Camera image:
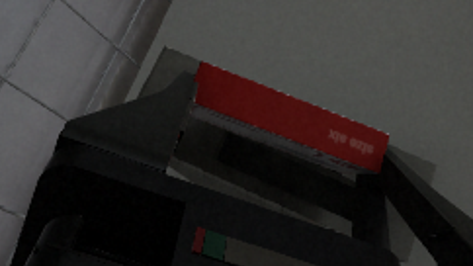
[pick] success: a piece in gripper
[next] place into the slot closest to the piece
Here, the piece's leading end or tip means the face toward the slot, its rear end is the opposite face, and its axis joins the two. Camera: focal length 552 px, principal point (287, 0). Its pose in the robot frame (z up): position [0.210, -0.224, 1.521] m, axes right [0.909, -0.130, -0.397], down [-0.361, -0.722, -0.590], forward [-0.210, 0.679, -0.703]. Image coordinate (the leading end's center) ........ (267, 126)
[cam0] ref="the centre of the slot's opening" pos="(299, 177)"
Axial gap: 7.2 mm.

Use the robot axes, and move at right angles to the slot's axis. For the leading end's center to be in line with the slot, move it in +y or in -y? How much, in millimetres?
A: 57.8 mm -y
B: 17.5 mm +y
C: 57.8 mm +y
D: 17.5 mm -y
D
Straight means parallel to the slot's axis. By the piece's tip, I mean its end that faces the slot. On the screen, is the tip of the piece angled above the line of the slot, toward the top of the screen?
Yes
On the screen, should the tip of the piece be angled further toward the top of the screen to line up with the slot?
No
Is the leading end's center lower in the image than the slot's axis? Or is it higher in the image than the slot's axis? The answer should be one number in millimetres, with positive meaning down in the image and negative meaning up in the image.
-17.7
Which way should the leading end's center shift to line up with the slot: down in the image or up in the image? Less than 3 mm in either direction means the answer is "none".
down
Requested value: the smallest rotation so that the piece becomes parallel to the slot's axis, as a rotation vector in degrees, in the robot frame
[-6, -9, -1]
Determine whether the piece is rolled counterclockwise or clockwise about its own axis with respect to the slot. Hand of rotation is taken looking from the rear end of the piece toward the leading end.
counterclockwise
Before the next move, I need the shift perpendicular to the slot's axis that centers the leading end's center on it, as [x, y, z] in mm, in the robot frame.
[6.7, -17.5, -11.2]
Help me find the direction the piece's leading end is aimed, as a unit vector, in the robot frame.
[-0.52, 0.46, -0.72]
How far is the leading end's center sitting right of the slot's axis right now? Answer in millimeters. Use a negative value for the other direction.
-12.8
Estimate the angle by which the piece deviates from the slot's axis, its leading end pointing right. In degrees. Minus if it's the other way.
-10
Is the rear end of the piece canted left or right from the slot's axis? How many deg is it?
right, 10 deg
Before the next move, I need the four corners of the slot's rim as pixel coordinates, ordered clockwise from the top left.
(227, 124), (387, 195), (375, 232), (211, 158)
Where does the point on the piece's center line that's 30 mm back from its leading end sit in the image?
(286, 119)
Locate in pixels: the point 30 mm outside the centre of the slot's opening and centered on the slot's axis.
(308, 171)
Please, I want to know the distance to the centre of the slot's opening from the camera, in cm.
21.8 cm
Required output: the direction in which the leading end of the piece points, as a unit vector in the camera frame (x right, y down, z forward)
[-0.25, 0.28, 0.93]
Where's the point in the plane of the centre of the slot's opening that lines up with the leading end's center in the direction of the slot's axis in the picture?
(266, 128)
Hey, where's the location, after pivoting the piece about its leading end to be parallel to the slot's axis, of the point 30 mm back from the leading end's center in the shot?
(271, 113)
